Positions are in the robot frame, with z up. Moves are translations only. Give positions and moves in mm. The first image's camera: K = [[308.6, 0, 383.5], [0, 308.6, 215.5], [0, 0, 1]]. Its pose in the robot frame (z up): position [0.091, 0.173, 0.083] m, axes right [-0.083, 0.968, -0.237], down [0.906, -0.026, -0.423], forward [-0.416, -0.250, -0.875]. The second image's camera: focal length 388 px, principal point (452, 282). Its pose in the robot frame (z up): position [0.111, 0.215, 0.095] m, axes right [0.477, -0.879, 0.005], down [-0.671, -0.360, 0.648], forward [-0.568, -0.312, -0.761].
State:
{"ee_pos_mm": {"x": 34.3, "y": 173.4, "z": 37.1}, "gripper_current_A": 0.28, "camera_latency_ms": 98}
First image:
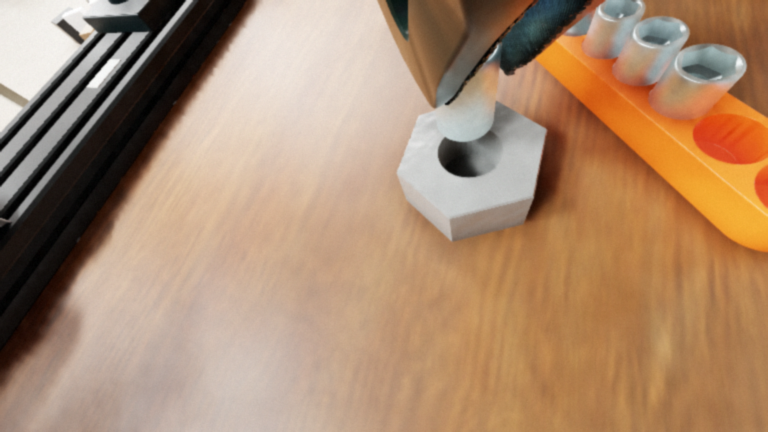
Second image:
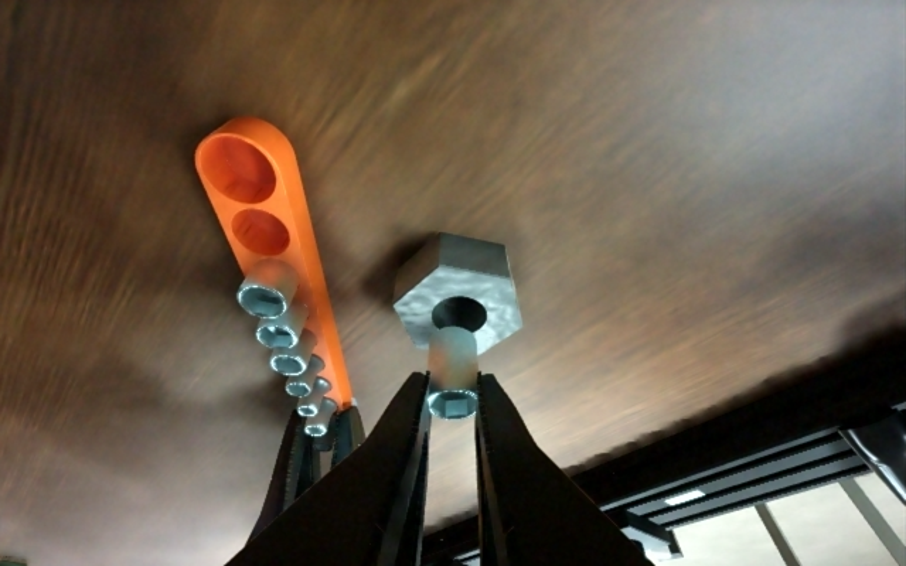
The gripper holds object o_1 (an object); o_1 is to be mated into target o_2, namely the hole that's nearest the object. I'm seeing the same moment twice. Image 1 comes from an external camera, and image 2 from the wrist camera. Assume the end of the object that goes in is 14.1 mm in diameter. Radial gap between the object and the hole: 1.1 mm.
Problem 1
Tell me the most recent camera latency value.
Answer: 98 ms

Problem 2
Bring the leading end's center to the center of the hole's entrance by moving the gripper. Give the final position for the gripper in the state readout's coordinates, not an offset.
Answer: {"x": 40.2, "y": 174.4, "z": 32.4}
